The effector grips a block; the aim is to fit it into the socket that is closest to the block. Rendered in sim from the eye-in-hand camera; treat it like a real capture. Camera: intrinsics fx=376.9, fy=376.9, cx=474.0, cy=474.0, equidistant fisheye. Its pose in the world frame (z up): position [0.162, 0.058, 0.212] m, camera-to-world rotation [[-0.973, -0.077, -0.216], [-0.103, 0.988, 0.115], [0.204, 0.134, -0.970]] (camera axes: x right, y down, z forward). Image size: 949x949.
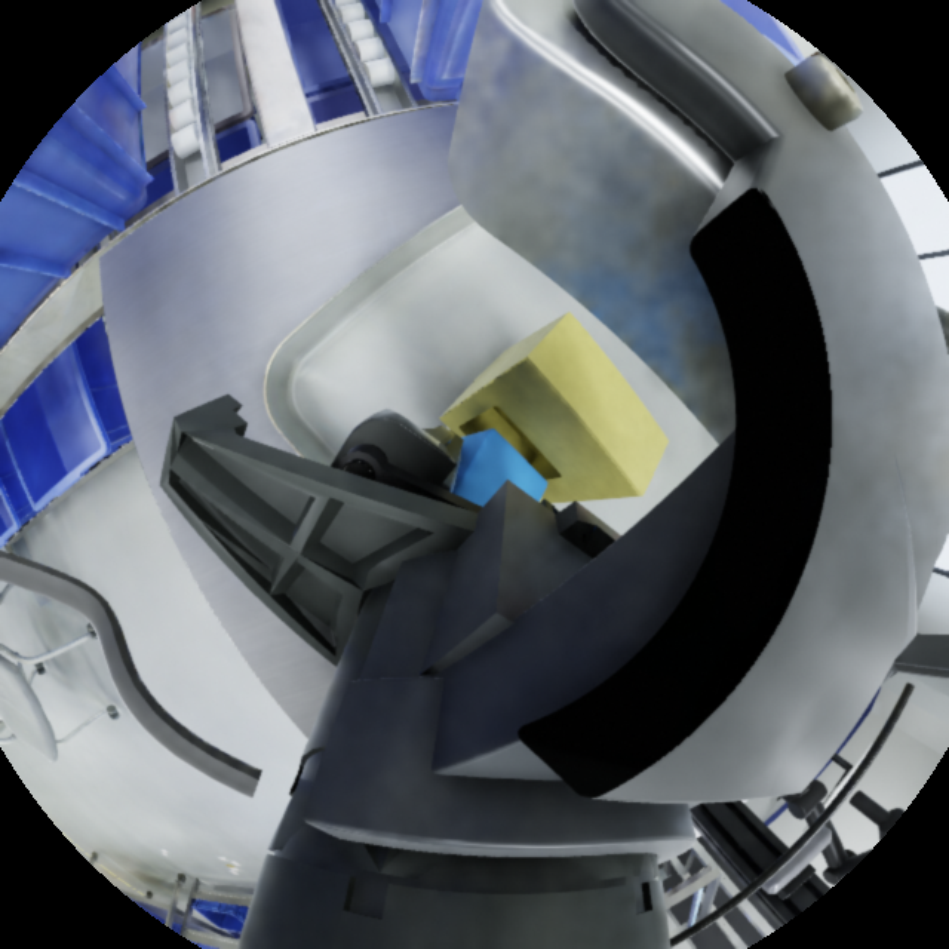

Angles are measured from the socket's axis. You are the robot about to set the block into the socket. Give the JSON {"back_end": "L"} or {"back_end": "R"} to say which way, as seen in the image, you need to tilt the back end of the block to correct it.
{"back_end": "L"}
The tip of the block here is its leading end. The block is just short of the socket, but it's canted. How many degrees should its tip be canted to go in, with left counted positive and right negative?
-8°
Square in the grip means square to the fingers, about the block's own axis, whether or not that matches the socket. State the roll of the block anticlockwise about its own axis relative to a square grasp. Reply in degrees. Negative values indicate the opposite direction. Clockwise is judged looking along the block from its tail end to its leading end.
-15
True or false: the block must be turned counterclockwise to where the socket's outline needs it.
True
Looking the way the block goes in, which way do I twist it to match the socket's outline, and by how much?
Counterclockwise, 9°
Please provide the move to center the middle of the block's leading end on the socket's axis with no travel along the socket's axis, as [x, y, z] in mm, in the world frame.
[-0.4, 0.2, 0.3]
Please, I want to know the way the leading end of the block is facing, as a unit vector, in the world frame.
[-0.48, -0.79, -0.39]
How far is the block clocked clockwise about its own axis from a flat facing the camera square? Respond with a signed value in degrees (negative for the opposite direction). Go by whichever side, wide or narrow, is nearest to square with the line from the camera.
29
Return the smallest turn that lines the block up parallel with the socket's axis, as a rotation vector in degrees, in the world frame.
[-2, 4, -7]
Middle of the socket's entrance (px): (507, 450)
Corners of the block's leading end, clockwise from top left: (448, 439), (494, 426), (550, 482), (500, 486)
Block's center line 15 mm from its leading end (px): (482, 487)
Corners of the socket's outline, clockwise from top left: (457, 427), (496, 404), (563, 477), (514, 485)
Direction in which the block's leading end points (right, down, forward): [0.47, -0.79, 0.39]
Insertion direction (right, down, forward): [0.59, -0.72, 0.36]
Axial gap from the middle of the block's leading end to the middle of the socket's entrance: 6.8 mm
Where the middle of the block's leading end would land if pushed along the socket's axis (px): (506, 449)
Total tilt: 8°
